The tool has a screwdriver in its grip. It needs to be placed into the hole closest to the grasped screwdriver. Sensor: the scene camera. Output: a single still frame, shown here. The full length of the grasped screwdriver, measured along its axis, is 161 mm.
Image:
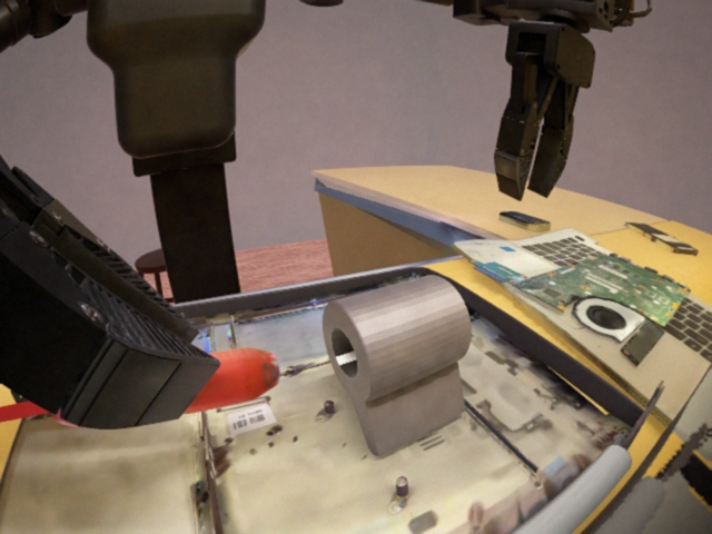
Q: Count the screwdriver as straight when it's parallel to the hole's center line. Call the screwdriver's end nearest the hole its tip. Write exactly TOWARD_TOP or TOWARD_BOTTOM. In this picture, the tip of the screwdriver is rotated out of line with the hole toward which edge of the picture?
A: TOWARD_BOTTOM
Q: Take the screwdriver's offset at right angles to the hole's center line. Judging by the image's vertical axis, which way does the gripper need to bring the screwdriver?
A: Down
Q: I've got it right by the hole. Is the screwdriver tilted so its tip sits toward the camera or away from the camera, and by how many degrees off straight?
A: Tip away from the camera, 15°
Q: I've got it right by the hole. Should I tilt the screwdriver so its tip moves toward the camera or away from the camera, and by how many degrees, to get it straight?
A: Tip toward the camera, 15°
